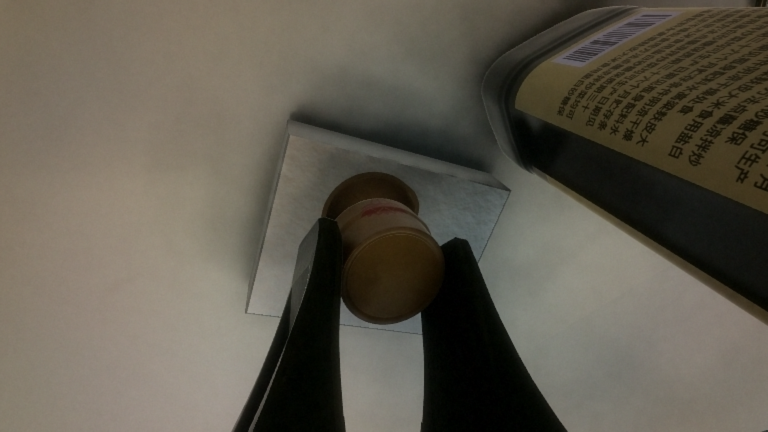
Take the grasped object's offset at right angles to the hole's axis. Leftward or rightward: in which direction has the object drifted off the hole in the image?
Leftward
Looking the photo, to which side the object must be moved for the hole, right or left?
Right
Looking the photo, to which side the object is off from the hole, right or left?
Left
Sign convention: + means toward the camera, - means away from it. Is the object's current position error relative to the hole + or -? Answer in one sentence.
The error is +.
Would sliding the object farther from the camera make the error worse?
No
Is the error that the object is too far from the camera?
No
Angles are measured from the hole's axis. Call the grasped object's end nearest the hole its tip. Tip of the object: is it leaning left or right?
Left.
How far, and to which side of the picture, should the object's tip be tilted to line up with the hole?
5.5° to the right
